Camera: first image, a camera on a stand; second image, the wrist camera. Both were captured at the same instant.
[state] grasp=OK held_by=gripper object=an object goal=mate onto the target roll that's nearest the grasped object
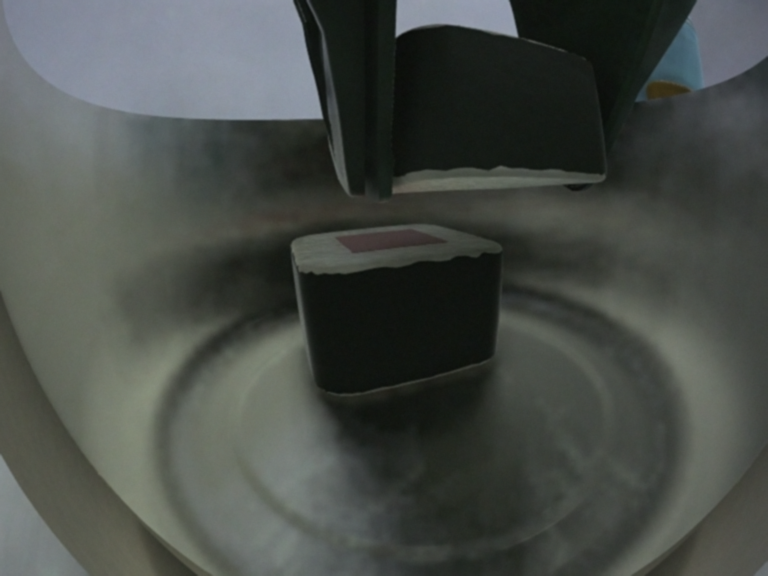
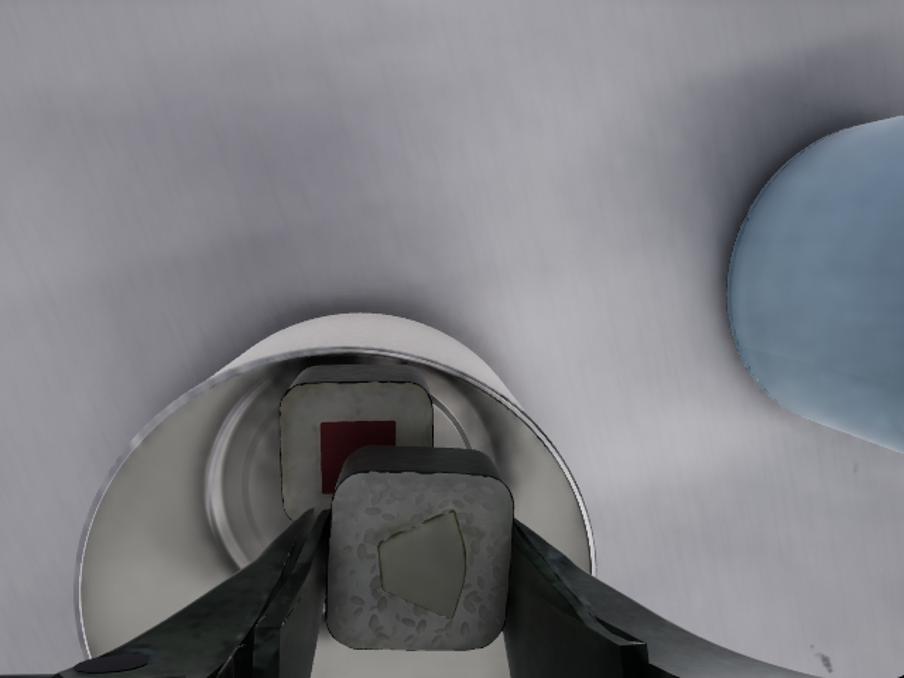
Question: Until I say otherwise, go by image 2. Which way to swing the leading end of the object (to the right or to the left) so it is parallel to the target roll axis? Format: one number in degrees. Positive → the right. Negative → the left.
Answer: -1
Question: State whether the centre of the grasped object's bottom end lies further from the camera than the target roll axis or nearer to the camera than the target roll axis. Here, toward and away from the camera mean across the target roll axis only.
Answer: further
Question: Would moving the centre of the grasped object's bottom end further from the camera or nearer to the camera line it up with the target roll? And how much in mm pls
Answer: 13.5 mm nearer
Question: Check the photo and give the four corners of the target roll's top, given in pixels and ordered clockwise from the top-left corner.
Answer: (275, 383), (433, 380), (433, 525), (281, 531)
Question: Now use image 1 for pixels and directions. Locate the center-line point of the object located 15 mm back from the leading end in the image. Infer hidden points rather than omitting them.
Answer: (473, 113)
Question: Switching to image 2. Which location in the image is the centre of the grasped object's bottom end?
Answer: (417, 522)
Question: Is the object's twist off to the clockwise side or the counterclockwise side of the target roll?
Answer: clockwise
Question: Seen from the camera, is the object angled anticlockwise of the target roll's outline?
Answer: No
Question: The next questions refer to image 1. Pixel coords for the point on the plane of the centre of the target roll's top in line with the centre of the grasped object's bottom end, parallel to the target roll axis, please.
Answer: (480, 242)
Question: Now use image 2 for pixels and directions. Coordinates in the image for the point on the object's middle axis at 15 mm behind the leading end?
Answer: (419, 547)
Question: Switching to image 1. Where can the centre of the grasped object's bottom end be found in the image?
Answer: (480, 185)
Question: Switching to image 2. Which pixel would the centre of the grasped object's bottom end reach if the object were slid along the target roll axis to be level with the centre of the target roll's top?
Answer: (415, 502)
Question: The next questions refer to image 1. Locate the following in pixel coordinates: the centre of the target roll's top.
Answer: (384, 238)
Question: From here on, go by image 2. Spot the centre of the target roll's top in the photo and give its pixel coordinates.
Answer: (357, 456)
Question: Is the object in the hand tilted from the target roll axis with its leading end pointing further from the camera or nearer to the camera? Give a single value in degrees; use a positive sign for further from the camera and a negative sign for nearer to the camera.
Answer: 5
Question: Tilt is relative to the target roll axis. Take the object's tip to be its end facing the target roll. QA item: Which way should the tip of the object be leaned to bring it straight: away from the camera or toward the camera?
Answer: The tip should be leaned 5° toward the camera.
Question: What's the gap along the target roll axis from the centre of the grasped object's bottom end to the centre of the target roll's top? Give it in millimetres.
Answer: 11.8 mm
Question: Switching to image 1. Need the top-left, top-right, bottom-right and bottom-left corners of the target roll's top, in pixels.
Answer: (287, 236), (428, 221), (520, 246), (297, 274)
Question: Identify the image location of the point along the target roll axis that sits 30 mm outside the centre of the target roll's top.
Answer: (377, 106)
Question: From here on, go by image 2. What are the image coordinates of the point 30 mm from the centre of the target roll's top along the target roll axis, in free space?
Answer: (348, 505)
